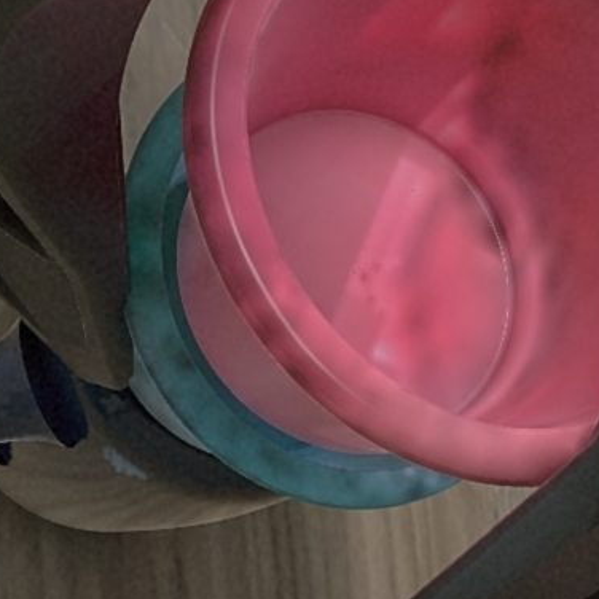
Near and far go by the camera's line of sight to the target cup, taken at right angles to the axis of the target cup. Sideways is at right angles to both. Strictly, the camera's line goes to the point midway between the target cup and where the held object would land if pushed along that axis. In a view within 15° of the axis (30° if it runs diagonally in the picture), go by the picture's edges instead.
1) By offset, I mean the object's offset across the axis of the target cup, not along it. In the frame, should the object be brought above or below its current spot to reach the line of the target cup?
Above

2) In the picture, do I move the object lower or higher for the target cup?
Move it higher in the picture.

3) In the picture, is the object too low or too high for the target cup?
It's too low in the picture.

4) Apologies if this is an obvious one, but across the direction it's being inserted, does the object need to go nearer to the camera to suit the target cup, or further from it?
further

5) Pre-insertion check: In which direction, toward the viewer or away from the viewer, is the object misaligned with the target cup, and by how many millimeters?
Toward the viewer, 6.8 mm

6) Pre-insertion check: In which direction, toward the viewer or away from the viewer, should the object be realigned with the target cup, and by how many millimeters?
Away from the viewer, 6.8 mm

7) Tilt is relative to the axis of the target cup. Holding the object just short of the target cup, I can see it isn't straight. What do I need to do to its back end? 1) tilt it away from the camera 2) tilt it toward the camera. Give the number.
1

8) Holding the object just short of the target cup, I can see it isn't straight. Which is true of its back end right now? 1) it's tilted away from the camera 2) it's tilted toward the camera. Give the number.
2

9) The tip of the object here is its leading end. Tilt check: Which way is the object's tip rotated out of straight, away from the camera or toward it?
The tip is rotated 2° away from the camera.

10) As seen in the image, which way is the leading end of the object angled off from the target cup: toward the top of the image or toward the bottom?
bottom
